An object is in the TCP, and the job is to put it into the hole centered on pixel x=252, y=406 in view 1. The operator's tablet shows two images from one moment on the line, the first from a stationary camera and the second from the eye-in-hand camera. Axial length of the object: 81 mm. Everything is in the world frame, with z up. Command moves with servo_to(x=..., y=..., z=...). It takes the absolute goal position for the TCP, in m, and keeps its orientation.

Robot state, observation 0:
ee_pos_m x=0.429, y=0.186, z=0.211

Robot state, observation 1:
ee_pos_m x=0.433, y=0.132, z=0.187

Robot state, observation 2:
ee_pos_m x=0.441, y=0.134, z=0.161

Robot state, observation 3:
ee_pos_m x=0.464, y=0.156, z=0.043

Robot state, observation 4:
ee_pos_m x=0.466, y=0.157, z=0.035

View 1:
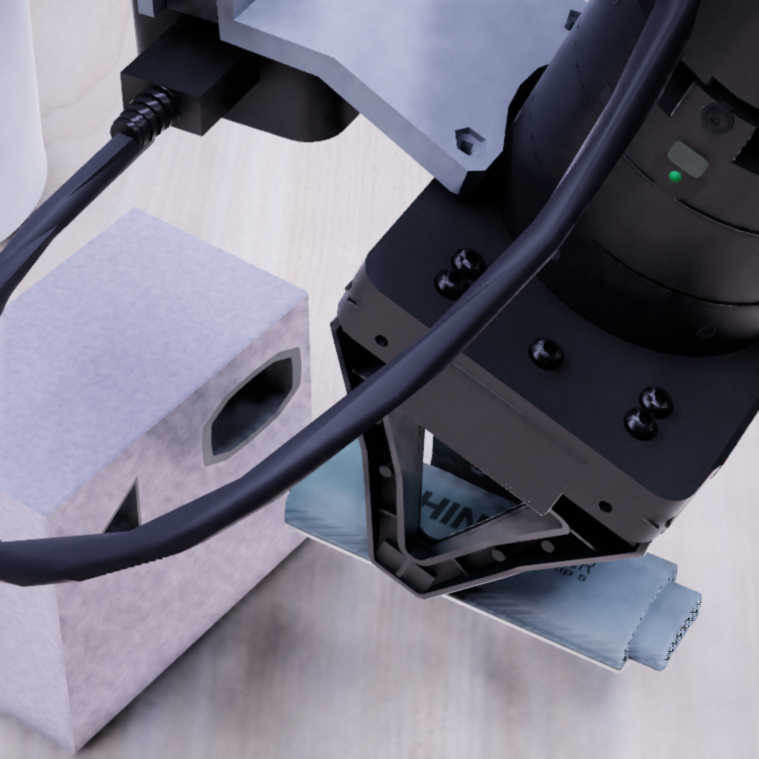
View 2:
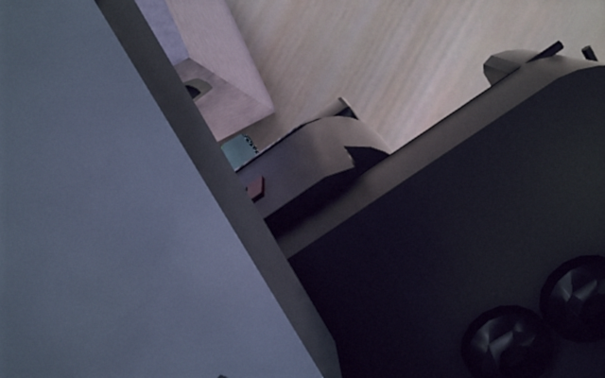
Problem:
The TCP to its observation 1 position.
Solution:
servo_to(x=0.433, y=0.132, z=0.187)
